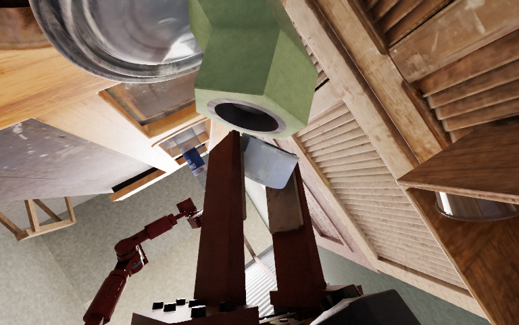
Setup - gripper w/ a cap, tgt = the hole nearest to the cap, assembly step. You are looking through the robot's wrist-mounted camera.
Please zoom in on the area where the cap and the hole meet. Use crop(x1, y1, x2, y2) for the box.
crop(170, 10, 400, 240)
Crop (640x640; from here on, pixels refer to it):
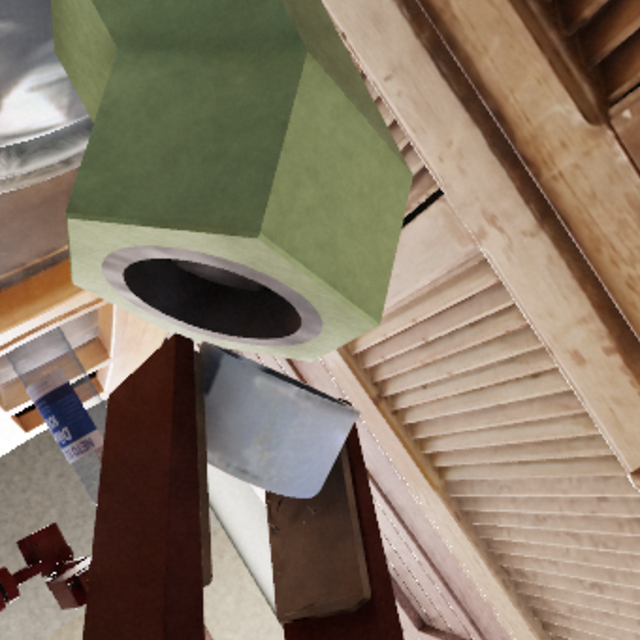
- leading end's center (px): x=281, y=376
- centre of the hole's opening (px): x=212, y=303
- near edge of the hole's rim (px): x=214, y=266
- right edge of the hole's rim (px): x=300, y=327
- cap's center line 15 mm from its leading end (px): x=248, y=451
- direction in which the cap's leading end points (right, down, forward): [0.40, -0.90, -0.14]
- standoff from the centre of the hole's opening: 9 mm
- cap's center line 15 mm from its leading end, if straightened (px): x=261, y=456
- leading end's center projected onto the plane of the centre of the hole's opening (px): x=293, y=328
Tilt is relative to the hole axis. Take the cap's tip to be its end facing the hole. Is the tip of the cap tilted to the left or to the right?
The tip is tilted to the right.
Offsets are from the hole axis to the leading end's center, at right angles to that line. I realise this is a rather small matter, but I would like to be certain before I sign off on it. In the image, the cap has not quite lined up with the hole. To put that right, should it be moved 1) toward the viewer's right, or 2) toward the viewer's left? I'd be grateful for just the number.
2
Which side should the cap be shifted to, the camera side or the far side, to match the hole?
The camera side, 2 mm.
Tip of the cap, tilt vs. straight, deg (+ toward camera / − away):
17.6°
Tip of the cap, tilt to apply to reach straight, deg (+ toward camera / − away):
-17.6°
